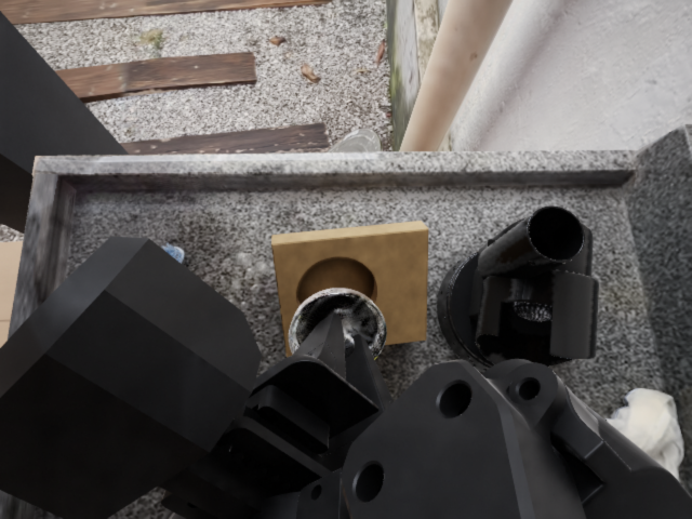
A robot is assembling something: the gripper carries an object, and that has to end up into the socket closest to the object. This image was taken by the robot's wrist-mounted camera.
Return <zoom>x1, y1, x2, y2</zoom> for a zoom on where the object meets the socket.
<zoom>210, 220, 450, 460</zoom>
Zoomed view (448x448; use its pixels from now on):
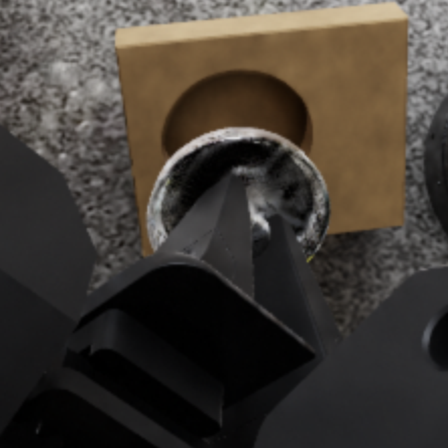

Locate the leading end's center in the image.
(236, 201)

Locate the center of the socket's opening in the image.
(238, 140)

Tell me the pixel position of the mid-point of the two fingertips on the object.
(239, 205)

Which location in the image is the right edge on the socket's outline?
(312, 123)

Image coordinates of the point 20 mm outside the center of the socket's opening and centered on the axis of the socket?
(245, 172)

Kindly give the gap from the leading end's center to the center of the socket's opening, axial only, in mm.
44.8 mm

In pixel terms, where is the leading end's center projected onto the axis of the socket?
(257, 220)

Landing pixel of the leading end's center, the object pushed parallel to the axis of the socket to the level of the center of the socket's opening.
(220, 123)

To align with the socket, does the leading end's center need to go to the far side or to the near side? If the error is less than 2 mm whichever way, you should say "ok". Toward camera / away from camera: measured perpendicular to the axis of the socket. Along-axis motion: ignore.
Far side

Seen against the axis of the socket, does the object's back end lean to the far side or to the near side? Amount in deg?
Far side, 1°
